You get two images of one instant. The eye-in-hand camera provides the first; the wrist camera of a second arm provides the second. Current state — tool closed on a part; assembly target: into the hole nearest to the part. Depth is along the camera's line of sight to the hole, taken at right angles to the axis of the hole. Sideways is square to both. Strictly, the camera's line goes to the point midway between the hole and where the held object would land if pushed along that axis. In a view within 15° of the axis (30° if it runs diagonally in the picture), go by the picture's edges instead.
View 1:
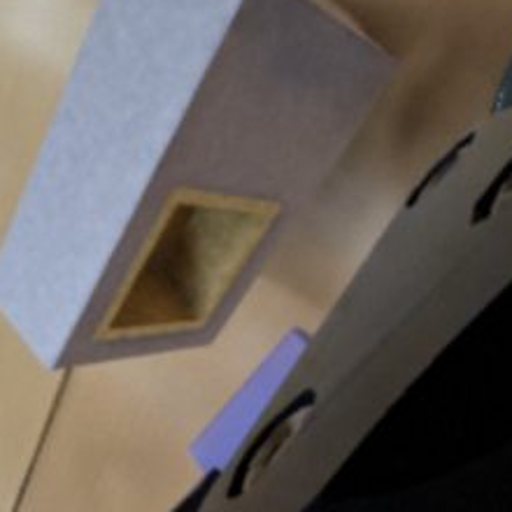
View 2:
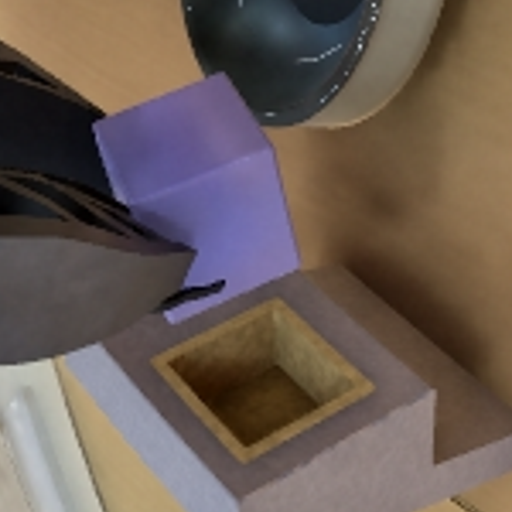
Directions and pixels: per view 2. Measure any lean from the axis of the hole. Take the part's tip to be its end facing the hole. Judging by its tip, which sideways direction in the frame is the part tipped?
Right
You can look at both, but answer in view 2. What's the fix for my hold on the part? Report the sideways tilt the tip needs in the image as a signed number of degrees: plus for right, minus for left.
-11°
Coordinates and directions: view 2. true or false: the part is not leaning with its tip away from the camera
false
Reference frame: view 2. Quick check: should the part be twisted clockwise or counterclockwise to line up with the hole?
counterclockwise
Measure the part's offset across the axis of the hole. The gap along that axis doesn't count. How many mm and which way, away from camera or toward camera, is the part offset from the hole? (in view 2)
4.1 mm toward the camera.
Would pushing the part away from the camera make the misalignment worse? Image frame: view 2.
No
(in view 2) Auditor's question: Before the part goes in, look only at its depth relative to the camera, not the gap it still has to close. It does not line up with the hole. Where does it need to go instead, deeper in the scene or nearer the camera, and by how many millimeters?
Deeper in the scene, 4.1 mm
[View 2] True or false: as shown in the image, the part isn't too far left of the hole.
False
